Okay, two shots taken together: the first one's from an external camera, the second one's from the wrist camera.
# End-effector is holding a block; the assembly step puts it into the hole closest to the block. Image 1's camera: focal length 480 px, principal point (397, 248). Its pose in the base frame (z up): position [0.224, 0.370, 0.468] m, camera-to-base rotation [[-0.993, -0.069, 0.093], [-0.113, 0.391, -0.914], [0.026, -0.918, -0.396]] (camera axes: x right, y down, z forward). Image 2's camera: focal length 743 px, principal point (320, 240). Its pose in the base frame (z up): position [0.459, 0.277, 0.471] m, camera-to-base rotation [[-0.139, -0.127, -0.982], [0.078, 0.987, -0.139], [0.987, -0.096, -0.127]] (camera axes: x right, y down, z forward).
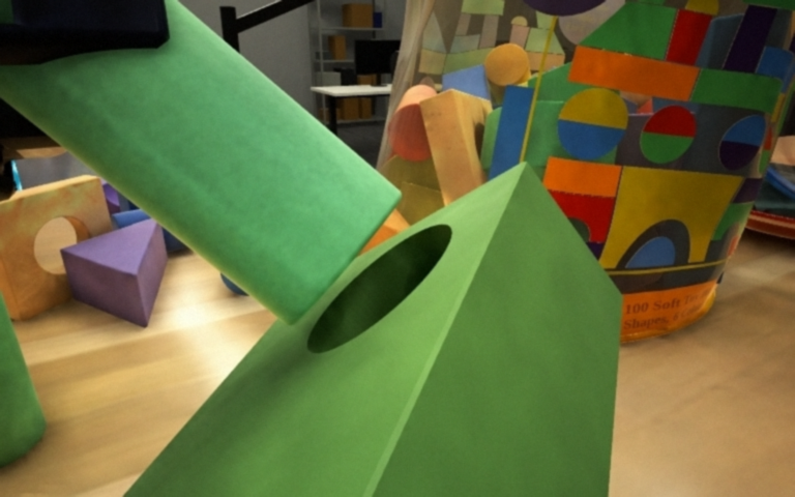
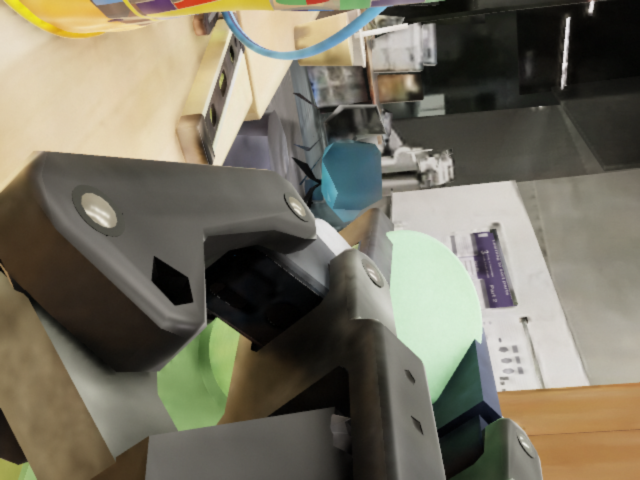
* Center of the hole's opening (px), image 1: (377, 284)
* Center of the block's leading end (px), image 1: (348, 260)
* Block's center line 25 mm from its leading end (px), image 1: (257, 183)
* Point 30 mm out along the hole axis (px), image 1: (284, 176)
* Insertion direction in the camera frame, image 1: [0.62, 0.75, 0.23]
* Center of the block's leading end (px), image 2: (267, 350)
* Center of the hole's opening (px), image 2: (255, 352)
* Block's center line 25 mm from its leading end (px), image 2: (308, 341)
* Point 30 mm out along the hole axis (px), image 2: (320, 346)
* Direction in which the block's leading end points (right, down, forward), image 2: [-0.50, 0.22, 0.84]
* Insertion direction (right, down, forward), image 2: [-0.66, 0.17, 0.73]
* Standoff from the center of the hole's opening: 8.2 mm
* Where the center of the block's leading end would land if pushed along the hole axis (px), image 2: (250, 352)
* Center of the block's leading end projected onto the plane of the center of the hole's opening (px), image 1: (372, 287)
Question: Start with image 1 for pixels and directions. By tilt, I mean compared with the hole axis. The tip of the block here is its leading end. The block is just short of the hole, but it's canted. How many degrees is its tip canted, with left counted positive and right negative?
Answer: -9°
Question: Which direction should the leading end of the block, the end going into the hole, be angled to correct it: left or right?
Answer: left
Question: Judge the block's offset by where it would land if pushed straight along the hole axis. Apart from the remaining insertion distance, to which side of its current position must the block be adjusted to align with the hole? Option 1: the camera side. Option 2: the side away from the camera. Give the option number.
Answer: 1
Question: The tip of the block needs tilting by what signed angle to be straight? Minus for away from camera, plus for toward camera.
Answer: -7°
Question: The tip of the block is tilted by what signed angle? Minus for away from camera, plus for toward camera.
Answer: +7°
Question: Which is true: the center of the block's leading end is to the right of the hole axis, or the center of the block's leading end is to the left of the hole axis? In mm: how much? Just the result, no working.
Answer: Left, 1.4 mm
